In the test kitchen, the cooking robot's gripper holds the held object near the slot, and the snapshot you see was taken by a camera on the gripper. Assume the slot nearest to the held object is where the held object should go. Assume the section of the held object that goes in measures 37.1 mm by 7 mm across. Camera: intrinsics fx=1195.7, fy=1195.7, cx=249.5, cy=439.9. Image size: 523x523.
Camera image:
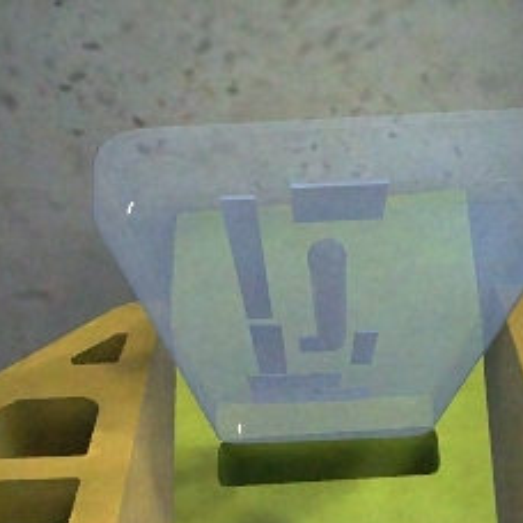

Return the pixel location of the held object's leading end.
(324, 421)
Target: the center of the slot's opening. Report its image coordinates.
(327, 456)
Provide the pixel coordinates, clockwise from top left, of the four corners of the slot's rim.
(218, 440), (436, 425), (441, 474), (217, 487)
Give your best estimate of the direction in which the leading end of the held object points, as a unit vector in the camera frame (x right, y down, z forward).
[0.06, 0.14, 0.99]
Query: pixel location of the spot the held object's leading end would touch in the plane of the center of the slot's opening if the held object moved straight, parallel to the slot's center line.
(329, 458)
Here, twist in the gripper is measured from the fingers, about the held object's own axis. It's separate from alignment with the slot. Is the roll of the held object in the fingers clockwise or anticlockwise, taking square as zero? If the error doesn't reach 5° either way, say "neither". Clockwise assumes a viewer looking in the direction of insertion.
neither
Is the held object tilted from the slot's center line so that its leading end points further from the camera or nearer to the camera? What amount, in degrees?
25° further
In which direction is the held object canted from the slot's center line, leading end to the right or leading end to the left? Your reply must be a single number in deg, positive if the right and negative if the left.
-1
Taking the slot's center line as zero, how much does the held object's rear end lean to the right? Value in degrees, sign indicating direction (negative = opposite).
1
